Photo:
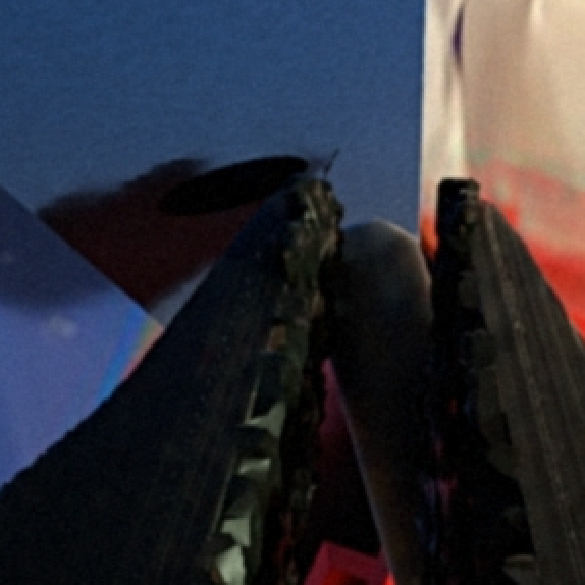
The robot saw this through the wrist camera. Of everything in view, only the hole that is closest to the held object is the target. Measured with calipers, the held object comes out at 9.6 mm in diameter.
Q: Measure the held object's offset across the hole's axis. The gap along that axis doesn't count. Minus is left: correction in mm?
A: -9 mm

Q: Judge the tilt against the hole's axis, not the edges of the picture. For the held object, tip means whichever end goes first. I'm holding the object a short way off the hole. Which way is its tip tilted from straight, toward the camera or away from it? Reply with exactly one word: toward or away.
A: toward
